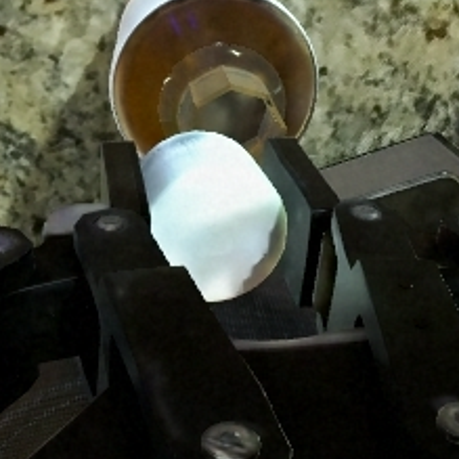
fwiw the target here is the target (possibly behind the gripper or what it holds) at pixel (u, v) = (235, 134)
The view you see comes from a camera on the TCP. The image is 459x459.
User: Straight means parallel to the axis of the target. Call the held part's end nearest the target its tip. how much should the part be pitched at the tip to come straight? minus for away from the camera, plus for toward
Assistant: -3°
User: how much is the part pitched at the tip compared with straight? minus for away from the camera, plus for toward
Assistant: +3°
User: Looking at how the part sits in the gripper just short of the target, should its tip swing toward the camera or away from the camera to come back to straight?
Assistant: Its tip should swing 3° away from the camera.
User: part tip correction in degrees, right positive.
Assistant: 4
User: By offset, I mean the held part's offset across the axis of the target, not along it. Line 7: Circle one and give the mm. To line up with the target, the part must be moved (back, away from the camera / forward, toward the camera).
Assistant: Forward, toward the camera, 6.3 mm
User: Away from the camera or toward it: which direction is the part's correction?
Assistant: Toward the camera.
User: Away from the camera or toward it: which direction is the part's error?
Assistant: Away from the camera.
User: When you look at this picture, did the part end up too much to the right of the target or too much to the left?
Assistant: left
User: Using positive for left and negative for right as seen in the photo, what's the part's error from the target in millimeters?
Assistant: +12.7 mm
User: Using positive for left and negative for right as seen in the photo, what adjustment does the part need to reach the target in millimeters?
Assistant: -12.7 mm
